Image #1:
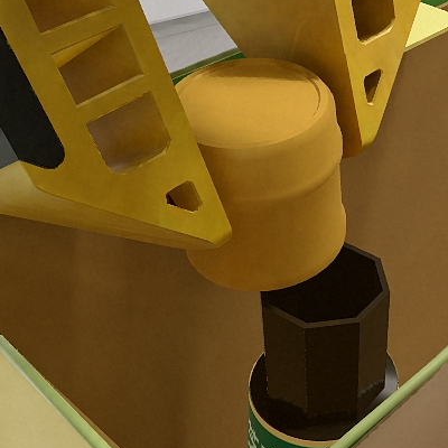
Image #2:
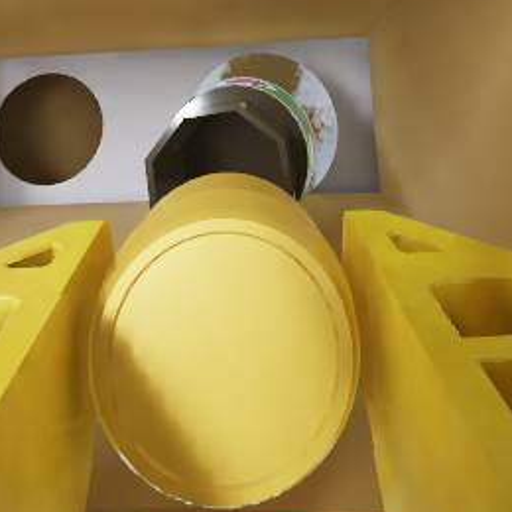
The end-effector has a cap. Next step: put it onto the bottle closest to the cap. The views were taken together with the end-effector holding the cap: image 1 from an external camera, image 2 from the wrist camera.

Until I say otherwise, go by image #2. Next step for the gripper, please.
Tilt the cap's back end 6° to the left, pivoting on its leading end. Move the cap 2.5 mm to the left and 14.8 mm toward the top of the picture. Then push it straight on.
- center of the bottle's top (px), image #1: (323, 281)
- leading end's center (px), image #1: (266, 232)
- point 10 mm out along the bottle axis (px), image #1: (323, 244)
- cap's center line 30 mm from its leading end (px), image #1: (250, 117)
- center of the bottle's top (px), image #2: (218, 179)
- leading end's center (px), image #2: (227, 277)
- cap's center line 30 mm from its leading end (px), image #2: (224, 343)
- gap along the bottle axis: 6.1 mm
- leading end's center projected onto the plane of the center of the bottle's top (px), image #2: (231, 266)
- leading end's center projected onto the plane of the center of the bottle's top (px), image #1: (267, 254)
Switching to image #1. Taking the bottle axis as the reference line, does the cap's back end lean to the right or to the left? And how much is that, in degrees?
left, 3°
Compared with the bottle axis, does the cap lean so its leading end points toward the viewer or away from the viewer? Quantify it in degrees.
away, 5°
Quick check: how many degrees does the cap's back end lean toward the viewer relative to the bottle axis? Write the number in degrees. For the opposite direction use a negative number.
5
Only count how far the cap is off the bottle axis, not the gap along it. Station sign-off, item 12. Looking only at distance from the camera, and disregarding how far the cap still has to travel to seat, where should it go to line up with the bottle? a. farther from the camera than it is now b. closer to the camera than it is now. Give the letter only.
b
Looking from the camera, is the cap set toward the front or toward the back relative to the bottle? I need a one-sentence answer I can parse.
It is set toward the back.
